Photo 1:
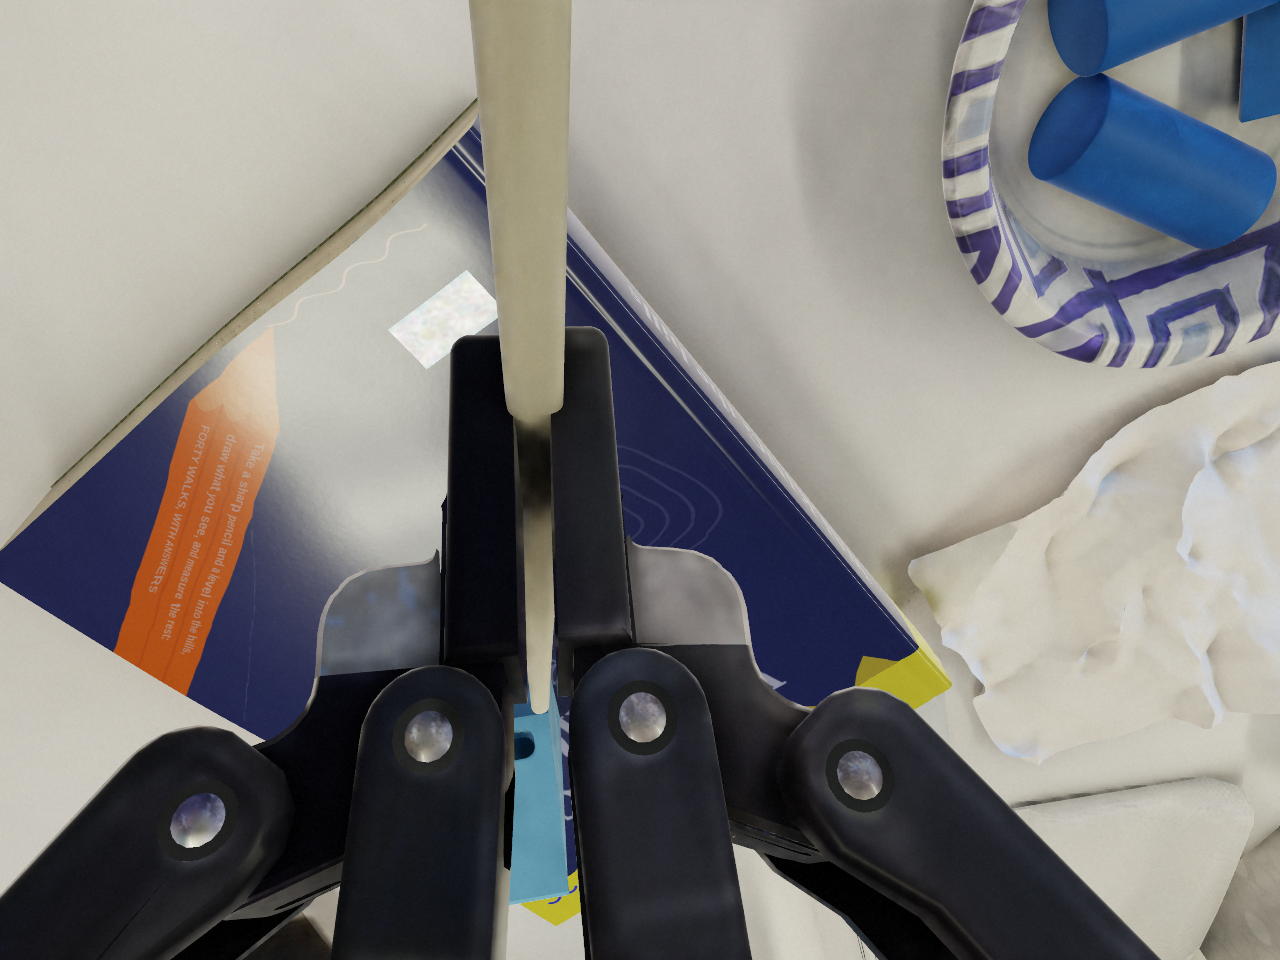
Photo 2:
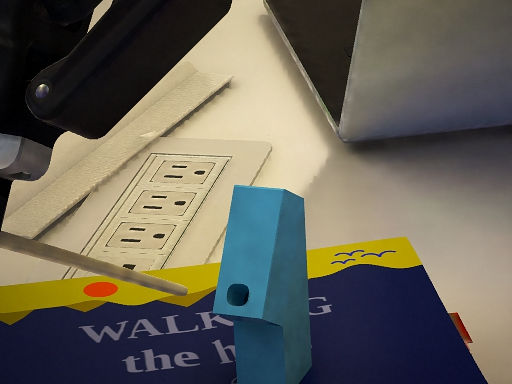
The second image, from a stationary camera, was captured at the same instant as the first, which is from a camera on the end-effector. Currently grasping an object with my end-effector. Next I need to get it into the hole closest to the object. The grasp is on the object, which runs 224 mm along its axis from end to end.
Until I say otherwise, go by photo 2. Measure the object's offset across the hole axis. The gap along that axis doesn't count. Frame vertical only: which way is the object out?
Toward the bottom
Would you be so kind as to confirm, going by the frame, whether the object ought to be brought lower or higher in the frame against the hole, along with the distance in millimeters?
Higher, 5.1 mm
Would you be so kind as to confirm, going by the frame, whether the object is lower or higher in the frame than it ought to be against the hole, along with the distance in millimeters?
Lower, 5.1 mm
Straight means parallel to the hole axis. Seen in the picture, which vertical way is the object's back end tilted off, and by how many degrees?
Down, 2°
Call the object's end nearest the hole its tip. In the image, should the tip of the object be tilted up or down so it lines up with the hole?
down
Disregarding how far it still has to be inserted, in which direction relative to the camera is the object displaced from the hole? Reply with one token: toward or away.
away
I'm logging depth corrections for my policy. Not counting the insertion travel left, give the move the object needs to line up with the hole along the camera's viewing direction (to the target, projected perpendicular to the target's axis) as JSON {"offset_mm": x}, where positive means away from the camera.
{"offset_mm": -5.7}
